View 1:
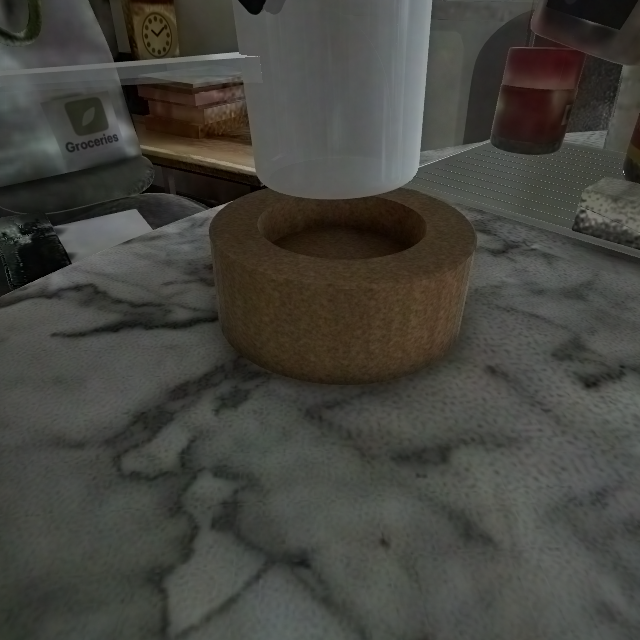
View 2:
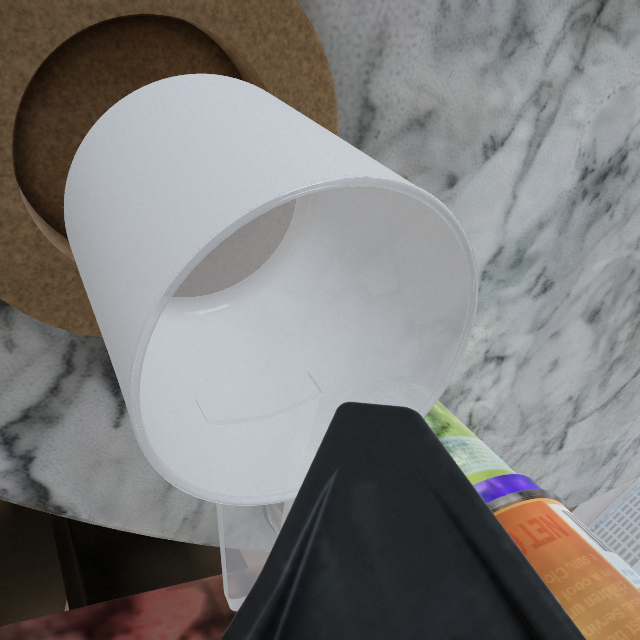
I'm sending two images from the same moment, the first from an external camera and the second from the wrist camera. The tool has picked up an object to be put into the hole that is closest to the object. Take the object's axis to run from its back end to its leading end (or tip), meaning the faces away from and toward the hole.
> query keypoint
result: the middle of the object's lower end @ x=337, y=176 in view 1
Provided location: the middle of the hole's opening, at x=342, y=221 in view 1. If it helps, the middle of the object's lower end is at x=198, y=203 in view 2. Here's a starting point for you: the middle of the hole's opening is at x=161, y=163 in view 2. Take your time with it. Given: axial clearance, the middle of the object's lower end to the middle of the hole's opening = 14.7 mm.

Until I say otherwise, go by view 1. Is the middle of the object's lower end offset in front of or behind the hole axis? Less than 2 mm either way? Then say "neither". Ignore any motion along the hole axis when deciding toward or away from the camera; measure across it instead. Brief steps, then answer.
View 1: leading end at x=337, y=176, hole at x=342, y=221
View 2: leading end at x=198, y=203, hole at x=161, y=163
Let g be the gap along the axis, d the offset away from view 1's camera, and s the offset to the right in view 1
s ≈ -2.0 mm
In view 1 it looks 12.4 mm out along the axis: 0.93 g + 0.38 d = 12.4
In view 2 it looks 9.0 mm out along the axis: 0.39 g - 0.8 d - 0.45 s = 9.0
Solving: g = 14.6 mm, d = -3.0 mm
Final answer: in front
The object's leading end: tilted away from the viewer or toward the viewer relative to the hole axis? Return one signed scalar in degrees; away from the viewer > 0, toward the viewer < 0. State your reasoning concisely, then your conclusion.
Leading end at x=337, y=176
30 mm back along its center line: x=334, y=55
If it were straight, that would be at x=341, y=55
The difference has a component of 0.2 px away from the viewer
At about 0.47 px/mm, that's 0.2 / 0.47 = 0.4 mm
Its back end leans asin(0.4 / 30) = 1° that way, so its leading end points toward the viewer
Final answer: -1
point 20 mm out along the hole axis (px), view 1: x=345, y=153
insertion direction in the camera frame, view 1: [-0.02, 0.84, 0.55]
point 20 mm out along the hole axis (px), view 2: x=197, y=200
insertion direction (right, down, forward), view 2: [-0.49, -0.49, 0.72]
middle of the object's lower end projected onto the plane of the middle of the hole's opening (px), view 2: x=173, y=177
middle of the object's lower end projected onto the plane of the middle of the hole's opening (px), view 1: x=335, y=225
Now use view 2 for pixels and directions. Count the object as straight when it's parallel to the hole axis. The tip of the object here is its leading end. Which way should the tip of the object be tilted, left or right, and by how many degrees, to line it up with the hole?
Left, 2 degrees
